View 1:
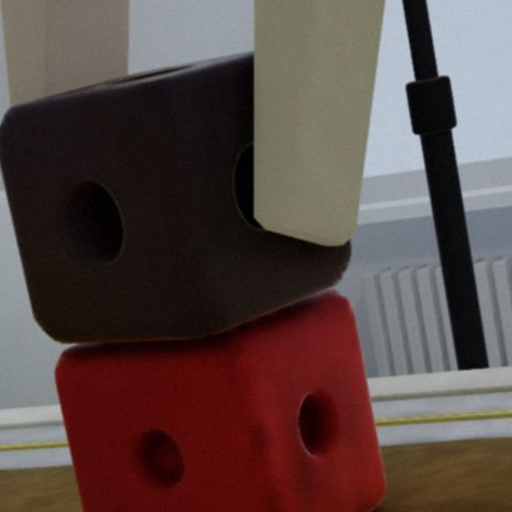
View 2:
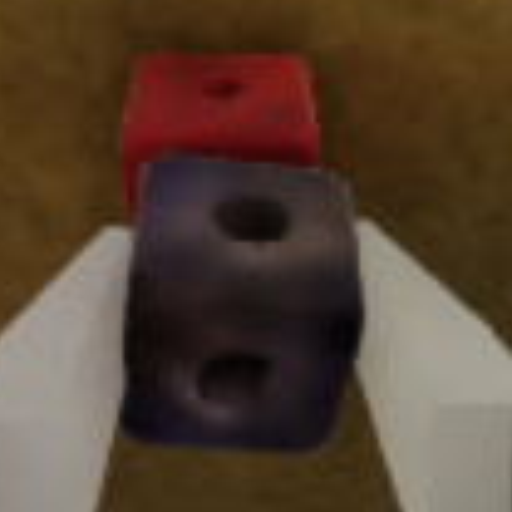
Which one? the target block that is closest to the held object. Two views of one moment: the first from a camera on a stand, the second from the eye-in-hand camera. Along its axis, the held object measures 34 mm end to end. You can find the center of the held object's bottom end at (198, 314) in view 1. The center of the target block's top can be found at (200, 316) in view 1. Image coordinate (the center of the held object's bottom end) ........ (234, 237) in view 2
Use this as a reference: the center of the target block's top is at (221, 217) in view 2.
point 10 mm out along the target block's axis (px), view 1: (188, 248)
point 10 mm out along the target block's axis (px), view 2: (221, 251)
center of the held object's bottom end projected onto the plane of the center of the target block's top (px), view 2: (234, 233)
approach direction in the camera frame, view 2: [-0.06, -0.55, 0.83]
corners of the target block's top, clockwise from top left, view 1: (48, 348), (174, 302), (351, 285), (231, 333)
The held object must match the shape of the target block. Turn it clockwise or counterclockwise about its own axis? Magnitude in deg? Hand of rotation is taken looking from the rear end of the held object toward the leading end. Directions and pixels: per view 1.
8.1 deg counterclockwise
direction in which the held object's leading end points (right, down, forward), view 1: [0.22, 0.96, 0.20]
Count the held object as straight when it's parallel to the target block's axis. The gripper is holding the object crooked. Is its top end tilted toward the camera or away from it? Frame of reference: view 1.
toward
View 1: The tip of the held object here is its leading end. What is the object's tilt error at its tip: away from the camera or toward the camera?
The tip is off by 1.9° away from the camera.
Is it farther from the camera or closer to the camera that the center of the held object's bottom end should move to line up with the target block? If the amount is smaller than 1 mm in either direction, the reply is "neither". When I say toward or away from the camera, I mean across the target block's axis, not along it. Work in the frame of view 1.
farther
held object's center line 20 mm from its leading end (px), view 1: (169, 176)
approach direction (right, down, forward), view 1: [0.20, 0.97, 0.17]
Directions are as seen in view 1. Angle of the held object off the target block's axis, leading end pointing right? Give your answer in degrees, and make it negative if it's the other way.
+1.1
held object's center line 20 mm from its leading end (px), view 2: (236, 314)
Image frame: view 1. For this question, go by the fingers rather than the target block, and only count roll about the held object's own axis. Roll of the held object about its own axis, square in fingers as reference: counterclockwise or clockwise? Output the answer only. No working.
clockwise
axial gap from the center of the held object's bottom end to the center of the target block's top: 1.0 mm
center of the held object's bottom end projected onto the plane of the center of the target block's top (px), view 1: (199, 321)
